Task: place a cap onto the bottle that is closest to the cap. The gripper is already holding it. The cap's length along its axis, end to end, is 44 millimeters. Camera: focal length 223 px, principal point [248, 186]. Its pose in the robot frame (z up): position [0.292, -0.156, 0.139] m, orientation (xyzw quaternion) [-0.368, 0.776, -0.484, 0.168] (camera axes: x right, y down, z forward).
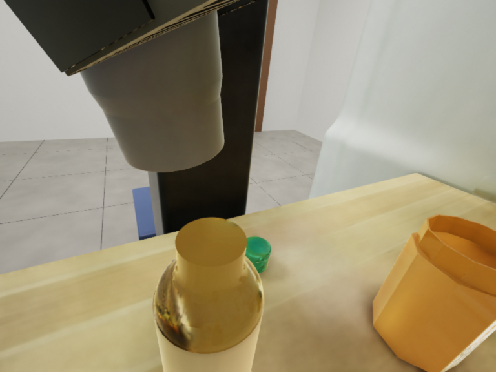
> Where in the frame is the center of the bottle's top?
[211, 238]
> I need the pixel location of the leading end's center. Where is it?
[176, 146]
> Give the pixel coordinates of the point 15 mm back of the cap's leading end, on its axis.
[162, 88]
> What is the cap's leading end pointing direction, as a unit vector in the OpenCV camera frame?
[0.03, 0.79, 0.61]
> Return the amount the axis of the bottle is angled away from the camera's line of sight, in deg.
48°
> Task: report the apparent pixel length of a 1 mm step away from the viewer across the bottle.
2.0
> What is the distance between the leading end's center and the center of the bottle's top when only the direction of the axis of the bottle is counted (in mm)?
33.3 mm
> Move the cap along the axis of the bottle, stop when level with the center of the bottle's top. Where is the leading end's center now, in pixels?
[182, 238]
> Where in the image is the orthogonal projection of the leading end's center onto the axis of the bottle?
[214, 148]
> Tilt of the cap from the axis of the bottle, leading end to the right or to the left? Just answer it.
Right
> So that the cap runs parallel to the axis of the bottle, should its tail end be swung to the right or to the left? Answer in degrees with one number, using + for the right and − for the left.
9
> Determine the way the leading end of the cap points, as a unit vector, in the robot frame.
[0.03, -0.19, -0.98]
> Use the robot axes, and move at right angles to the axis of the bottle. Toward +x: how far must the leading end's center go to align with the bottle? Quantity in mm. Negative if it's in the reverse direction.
-6.4
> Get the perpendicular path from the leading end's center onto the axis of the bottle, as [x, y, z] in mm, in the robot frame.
[-6.4, -8.0, 0.0]
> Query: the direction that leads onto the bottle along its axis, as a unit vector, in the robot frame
[0.00, 0.00, -1.00]
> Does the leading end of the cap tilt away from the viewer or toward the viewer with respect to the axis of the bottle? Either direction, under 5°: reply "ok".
Away
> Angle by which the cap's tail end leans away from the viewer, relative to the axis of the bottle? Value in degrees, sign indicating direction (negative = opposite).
-7
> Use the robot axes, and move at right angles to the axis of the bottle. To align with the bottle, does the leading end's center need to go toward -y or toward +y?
-y
